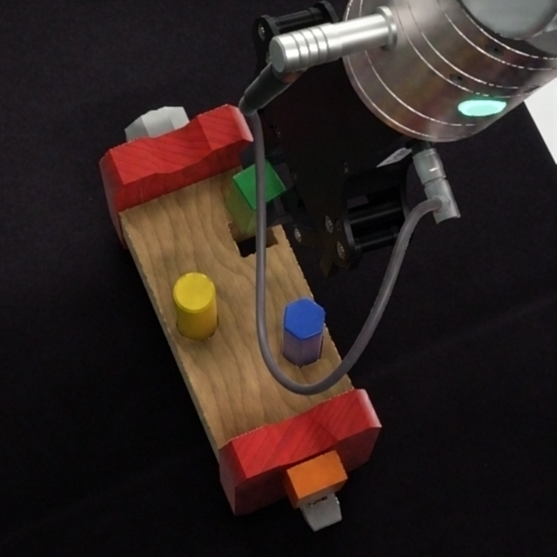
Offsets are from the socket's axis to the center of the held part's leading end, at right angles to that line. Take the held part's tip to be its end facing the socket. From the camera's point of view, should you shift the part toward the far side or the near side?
The near side
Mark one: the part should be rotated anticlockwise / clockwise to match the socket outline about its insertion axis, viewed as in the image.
clockwise
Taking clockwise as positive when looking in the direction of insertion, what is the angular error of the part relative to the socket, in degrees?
-10°
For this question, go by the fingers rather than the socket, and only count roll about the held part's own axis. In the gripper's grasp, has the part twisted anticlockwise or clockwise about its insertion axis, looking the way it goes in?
Anticlockwise
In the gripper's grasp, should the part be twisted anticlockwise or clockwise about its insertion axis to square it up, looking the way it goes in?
Clockwise
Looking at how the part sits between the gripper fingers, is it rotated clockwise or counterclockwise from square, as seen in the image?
Counterclockwise
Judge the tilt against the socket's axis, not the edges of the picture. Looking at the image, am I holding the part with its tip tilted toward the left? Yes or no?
Yes
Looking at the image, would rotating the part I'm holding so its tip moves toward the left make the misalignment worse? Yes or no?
Yes
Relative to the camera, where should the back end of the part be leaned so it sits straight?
Away from the camera
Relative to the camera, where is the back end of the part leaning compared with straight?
Toward the camera
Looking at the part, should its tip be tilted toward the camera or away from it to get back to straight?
toward
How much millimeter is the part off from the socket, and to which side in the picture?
1 mm to the left
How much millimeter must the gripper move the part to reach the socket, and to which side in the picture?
1 mm to the right
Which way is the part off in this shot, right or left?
It's off to the left.
